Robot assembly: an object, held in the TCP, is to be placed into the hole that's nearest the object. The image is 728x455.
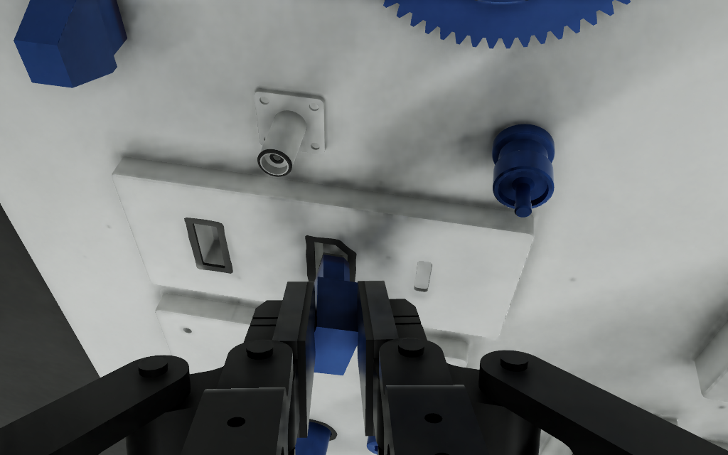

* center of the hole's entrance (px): x=330, y=264
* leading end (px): x=330, y=275
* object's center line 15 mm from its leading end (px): x=330, y=316
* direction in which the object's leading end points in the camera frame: [-0.04, -0.71, 0.70]
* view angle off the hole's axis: 52°
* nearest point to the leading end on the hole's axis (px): x=328, y=273
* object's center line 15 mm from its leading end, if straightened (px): x=319, y=317
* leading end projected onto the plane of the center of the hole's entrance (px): x=332, y=266

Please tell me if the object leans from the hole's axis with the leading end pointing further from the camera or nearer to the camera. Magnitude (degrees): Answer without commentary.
further, 4°

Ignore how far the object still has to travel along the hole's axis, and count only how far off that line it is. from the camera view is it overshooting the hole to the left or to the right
to the right

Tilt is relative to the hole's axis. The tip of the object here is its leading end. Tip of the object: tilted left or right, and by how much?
Left by 11°

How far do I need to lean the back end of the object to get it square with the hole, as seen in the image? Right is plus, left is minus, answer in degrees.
-11°
